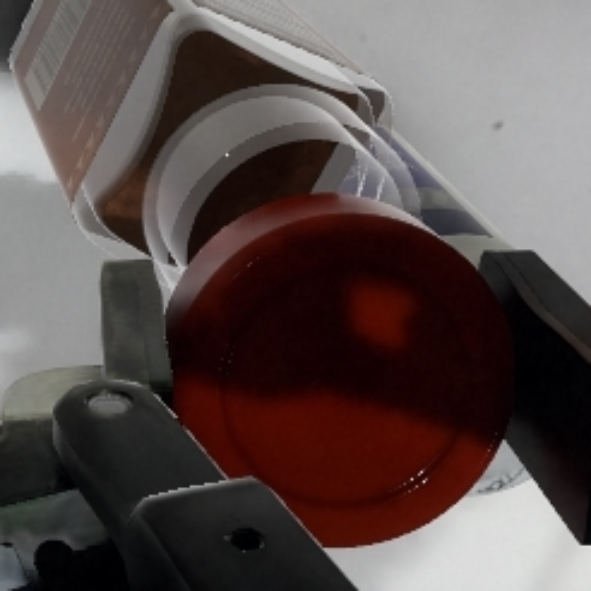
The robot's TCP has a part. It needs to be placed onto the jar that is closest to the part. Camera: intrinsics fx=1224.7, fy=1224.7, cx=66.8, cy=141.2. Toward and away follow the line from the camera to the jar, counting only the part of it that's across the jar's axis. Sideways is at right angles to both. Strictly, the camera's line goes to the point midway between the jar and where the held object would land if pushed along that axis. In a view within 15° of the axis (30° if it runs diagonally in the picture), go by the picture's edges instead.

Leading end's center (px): (321, 352)
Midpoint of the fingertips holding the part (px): (311, 310)
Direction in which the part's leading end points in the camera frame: [-0.01, -0.14, 0.99]

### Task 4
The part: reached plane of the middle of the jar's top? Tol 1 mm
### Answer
No
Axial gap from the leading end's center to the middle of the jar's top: 14.3 mm
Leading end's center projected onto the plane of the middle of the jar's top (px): (284, 298)
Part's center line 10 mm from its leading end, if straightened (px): (350, 395)

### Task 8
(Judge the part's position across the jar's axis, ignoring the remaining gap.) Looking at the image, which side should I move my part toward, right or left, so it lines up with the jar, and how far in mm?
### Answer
Right, 5.9 mm

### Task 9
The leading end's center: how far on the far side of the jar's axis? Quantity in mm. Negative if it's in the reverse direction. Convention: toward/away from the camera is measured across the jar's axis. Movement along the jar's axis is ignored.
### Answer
+6.5

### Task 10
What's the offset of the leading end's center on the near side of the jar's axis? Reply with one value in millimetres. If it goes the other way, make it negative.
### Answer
-6.5

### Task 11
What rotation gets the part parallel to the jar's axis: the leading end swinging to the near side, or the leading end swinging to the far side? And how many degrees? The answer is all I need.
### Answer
19 degrees to the near side
